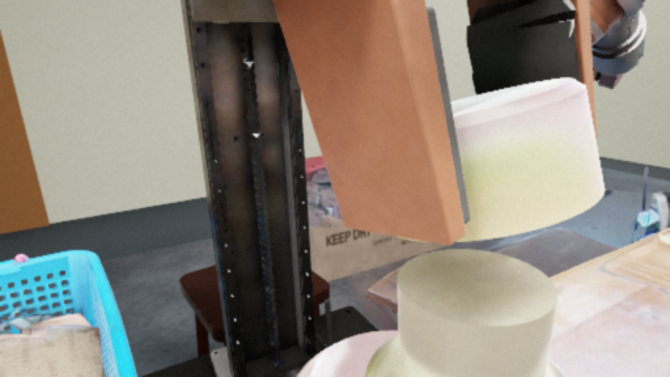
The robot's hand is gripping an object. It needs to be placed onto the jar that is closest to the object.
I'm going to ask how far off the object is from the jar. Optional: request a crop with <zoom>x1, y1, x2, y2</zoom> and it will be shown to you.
<zoom>300, 17, 660, 377</zoom>
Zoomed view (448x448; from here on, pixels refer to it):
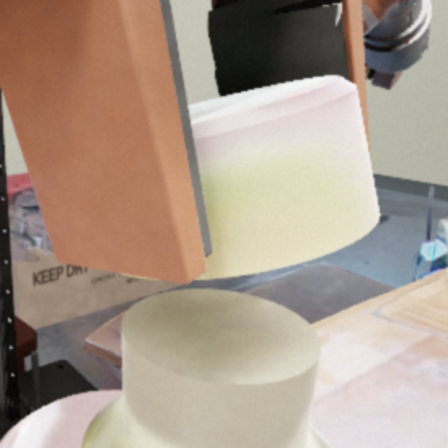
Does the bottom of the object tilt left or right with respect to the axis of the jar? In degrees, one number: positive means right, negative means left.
15
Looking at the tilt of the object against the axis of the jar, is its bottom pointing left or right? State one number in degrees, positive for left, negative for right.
-15
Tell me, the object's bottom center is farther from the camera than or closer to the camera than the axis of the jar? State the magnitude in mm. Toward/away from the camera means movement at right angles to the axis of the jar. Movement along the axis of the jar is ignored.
1.8 mm closer
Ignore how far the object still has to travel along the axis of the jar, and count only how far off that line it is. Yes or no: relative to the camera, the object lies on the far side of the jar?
No
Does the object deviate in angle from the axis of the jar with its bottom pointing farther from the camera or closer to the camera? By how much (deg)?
0°
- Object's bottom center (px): (226, 229)
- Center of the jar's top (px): (216, 328)
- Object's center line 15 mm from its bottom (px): (209, 152)
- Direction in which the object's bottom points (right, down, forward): [0.27, 0.94, 0.19]
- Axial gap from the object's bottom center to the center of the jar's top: 22.0 mm
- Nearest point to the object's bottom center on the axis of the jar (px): (223, 226)
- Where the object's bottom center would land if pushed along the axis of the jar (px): (218, 333)
